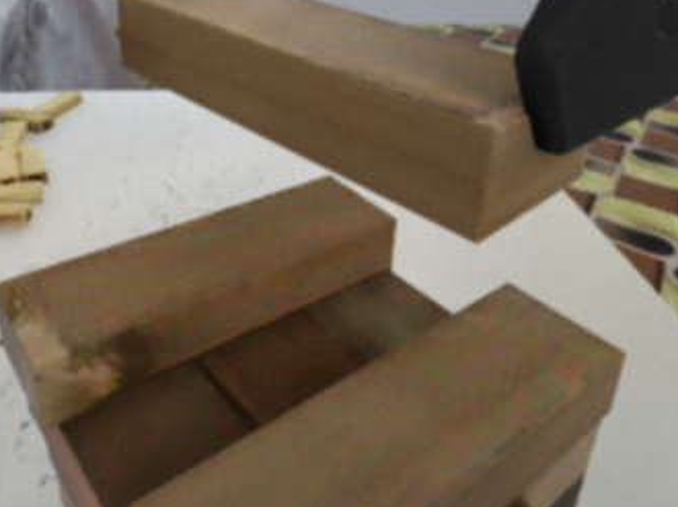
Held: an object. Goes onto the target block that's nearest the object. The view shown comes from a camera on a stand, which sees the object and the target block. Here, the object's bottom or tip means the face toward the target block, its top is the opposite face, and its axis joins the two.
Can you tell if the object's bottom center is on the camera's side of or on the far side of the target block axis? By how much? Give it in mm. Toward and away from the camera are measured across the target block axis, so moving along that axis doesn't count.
Far side, 2.7 mm
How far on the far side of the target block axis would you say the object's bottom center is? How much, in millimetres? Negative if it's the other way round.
2.7
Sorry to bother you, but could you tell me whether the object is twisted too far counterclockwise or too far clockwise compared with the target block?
Counterclockwise
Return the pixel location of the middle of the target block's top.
(302,378)
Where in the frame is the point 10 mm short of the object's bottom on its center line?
(319,46)
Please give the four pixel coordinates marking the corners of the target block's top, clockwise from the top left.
(200,361), (306,309), (409,396), (297,470)
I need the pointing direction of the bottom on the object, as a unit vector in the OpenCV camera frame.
[-0.05, 0.91, 0.41]
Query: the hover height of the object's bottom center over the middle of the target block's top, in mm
46.2 mm
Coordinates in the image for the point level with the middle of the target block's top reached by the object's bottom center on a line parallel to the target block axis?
(308,366)
